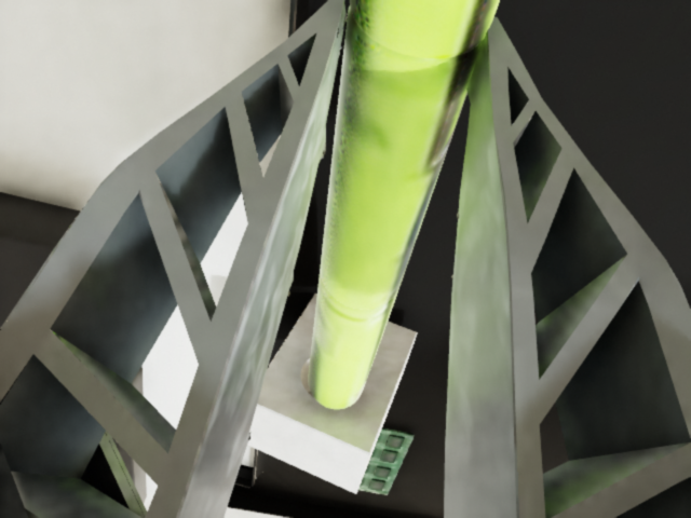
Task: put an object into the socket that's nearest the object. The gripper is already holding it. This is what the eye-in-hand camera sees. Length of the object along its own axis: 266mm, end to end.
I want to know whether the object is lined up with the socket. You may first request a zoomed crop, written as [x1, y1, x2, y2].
[180, 180, 470, 470]
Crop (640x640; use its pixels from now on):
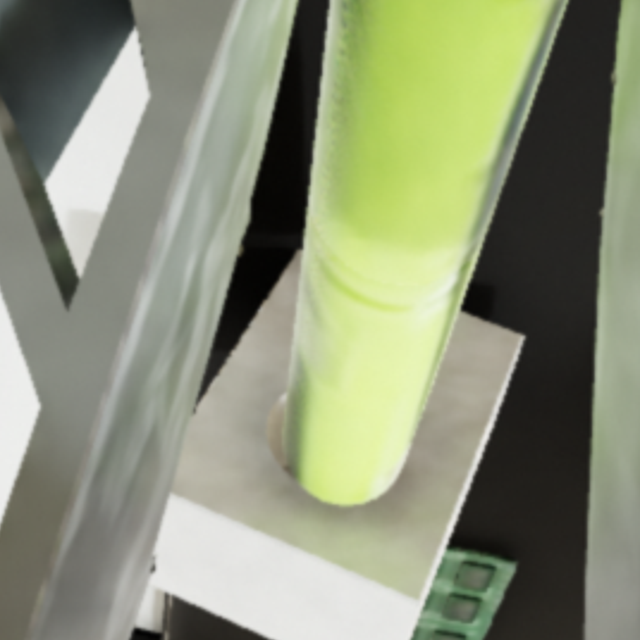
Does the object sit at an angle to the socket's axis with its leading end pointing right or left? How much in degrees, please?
0°
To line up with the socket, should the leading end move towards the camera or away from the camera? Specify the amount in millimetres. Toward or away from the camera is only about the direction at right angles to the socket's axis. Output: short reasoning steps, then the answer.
Leading end at (344, 448), socket at (332, 434)
Gap along the axis ≈ 6.0 mm
Pushed straight in, it lands at (339, 470)
Its miss has a component of 33.9 px towards the camera
Scale that way ≈ 5.22 px/mm
Offset = 33.9 / 5.22 = 6.5 mm
Answer: 6.5 mm away
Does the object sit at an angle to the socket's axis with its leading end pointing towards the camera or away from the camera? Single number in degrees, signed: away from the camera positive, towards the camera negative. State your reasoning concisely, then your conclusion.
Leading end at (344, 448)
50 mm back along its center line: (380, 297)
If it were straight, that would be at (399, 214)
The difference has a component of 75.3 px towards the camera
At about 5.71 px/mm, that's 75.3 / 5.71 = 13.2 mm
Its rear end leans asin(13.2 / 50) = 15° that way, so its leading end points away from the camera
Answer: 15
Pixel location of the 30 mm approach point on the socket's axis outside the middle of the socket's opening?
(360, 310)
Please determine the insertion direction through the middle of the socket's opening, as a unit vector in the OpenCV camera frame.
[-0.15, 0.74, 0.66]
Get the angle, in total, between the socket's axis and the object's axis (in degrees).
15
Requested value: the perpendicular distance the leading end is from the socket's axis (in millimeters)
6.9
